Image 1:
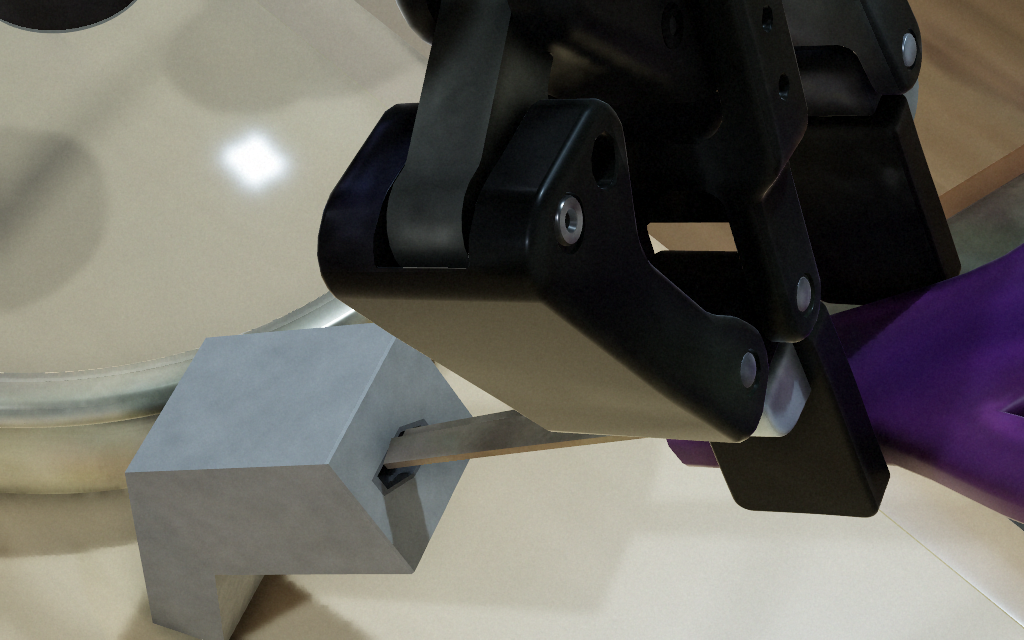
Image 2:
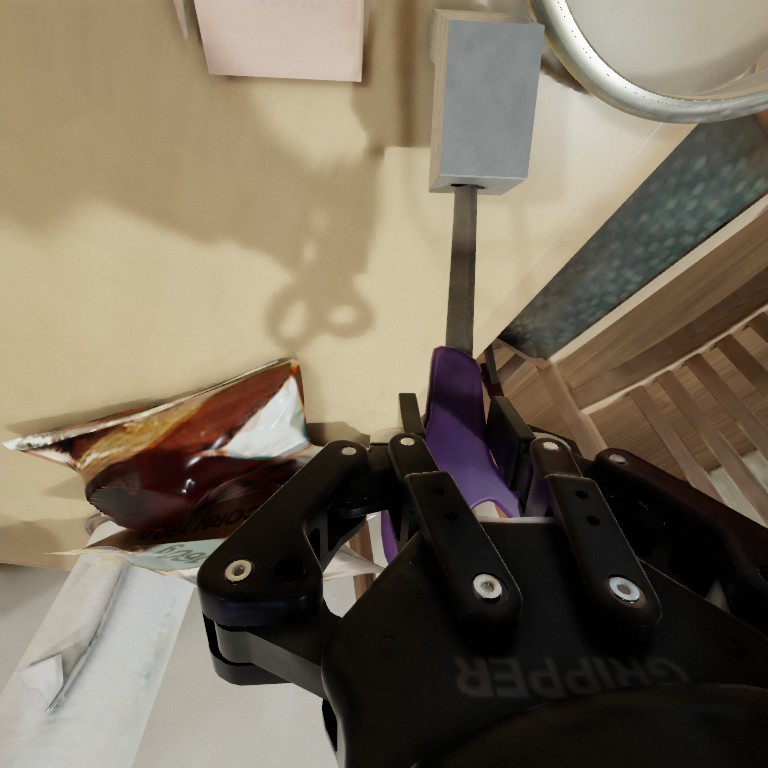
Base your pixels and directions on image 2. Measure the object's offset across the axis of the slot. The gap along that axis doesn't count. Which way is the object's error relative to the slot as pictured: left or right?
Left

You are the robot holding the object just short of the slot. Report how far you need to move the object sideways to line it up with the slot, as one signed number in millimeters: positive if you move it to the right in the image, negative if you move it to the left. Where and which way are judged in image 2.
+1 mm

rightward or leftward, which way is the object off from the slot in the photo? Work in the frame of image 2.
leftward

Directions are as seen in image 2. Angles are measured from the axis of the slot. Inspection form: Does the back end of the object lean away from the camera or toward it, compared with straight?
The back end leans 5° toward the camera.

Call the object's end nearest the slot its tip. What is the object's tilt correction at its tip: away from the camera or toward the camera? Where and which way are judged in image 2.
The tip needs 5° toward the camera.

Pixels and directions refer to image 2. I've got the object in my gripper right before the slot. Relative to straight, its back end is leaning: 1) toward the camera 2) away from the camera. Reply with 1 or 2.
1

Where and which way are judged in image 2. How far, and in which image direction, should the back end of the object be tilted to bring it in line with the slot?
3° to the left

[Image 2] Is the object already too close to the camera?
Yes
